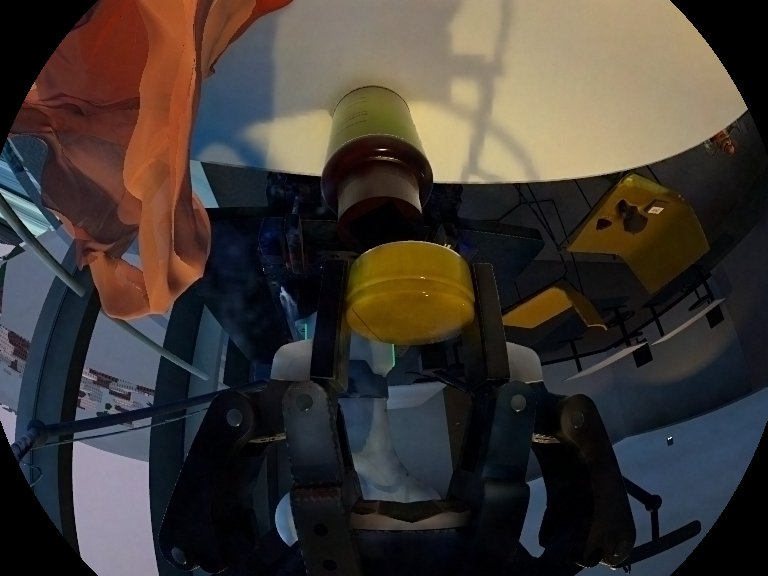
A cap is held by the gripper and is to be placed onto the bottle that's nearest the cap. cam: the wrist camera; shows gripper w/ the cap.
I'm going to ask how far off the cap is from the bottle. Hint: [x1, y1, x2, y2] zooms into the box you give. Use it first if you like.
[270, 160, 470, 360]
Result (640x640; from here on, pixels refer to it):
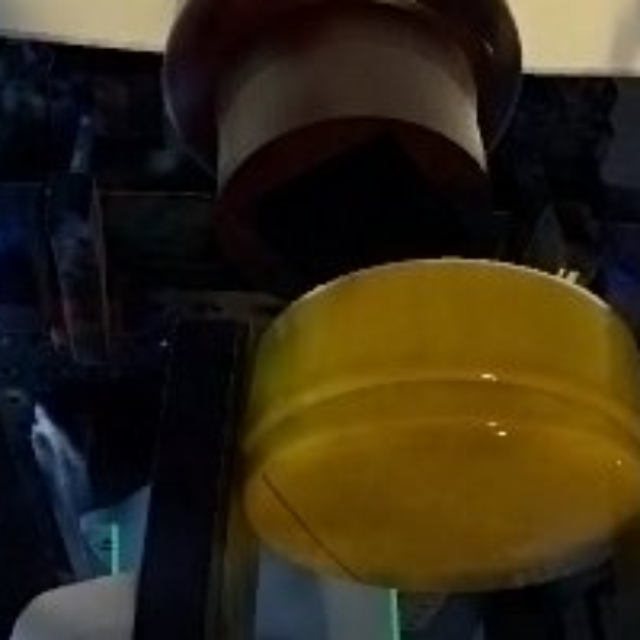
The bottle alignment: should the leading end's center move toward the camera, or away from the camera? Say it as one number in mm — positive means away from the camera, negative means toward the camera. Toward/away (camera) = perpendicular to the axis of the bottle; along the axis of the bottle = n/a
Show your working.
Leading end at (447, 384), bottle at (356, 223)
Gap along the axis ≈ 22.4 mm
Pushed straight on, it lands at (424, 227)
Its miss has a component of 12.0 px away from the camera
Scale that way ≈ 5.83 px/mm
Offset = 12.0 / 5.83 = 2.1 mm
=> -2.1
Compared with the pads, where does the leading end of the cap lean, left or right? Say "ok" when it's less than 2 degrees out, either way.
ok
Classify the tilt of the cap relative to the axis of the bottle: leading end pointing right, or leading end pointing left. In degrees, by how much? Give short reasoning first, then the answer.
Leading end at (447, 384)
10 mm back along its center line: (448, 470)
If it were straight, that would be at (459, 469)
The difference has a component of 11.4 px left
At about 10.2 px/mm, that's 11.4 / 10.2 = 1.1 mm
Its back end leans asin(1.1 / 10) = 6° that way, so its leading end points right
=> Right, 6 degrees
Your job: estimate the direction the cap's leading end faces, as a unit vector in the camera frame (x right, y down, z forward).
[0.04, -0.86, 0.51]
